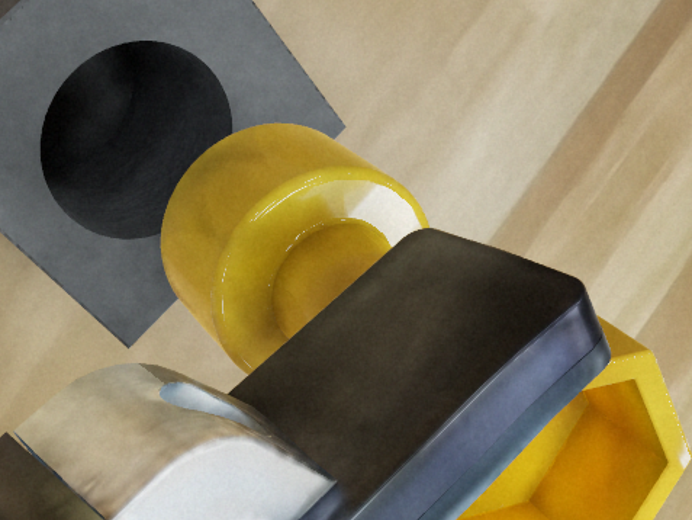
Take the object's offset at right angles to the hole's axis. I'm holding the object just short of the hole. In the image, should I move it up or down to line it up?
up
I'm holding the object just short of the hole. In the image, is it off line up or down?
down
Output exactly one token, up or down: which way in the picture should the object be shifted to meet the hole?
up
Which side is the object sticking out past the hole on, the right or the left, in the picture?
right
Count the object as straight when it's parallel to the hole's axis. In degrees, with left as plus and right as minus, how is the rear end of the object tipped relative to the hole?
+5.6°
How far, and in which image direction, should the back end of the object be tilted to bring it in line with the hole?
5.6° to the right
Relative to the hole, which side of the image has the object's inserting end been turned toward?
Right
